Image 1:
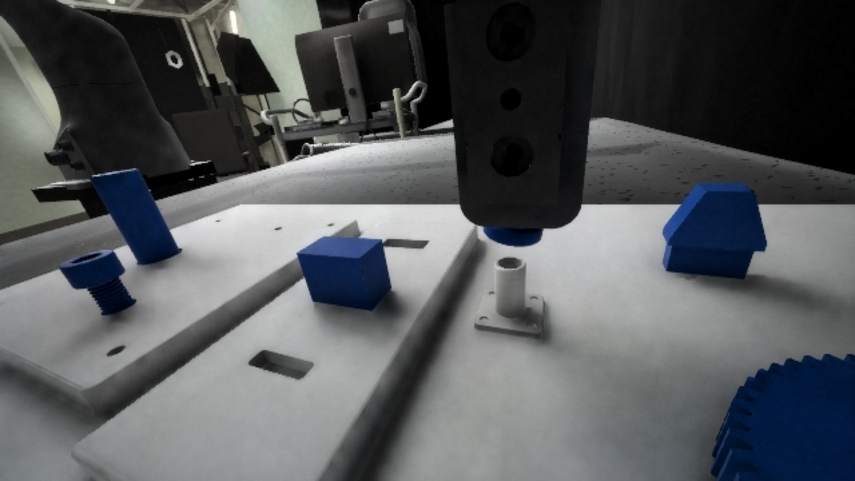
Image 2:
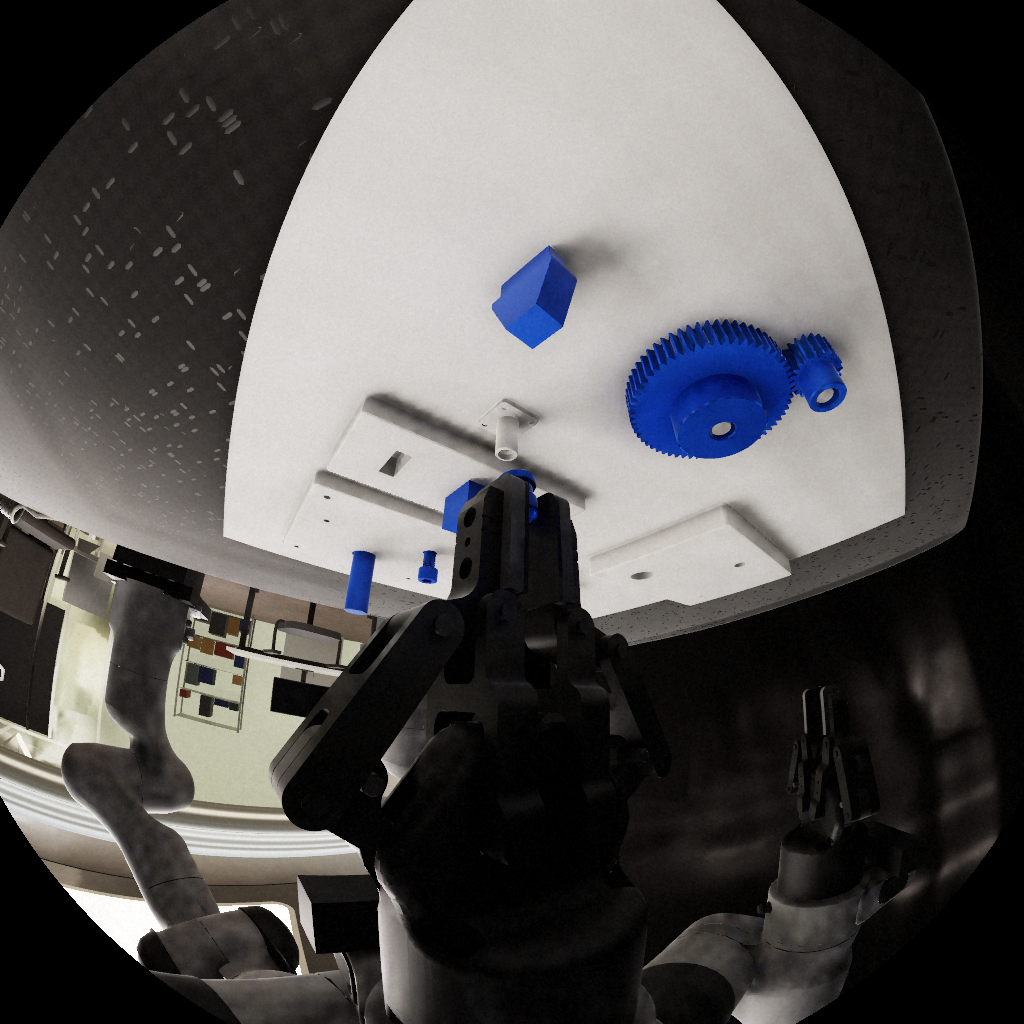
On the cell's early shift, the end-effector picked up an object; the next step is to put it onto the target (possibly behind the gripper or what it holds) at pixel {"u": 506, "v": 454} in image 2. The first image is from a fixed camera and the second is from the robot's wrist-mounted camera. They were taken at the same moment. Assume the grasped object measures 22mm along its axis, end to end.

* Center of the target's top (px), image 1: [509, 262]
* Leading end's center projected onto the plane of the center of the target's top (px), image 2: [516, 457]
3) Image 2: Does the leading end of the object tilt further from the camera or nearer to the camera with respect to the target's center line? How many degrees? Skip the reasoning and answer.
7.3° further
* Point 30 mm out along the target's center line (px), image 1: [508, 146]
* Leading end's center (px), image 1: [511, 234]
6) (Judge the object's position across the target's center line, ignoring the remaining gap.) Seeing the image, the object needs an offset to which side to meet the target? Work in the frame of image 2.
The left
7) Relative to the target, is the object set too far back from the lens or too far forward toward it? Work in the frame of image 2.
Too far back from the lens, 1.6 mm.
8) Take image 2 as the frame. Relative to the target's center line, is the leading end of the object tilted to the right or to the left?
Left
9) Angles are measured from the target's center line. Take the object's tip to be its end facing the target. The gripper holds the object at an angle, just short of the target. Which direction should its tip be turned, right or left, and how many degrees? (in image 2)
Right, 5.8 degrees
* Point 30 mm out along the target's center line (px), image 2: [503, 530]
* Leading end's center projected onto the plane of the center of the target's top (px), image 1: [511, 270]
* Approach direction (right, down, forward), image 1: [0.12, 0.91, 0.40]
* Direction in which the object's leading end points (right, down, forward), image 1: [-0.03, 0.89, 0.46]
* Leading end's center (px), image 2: [516, 481]
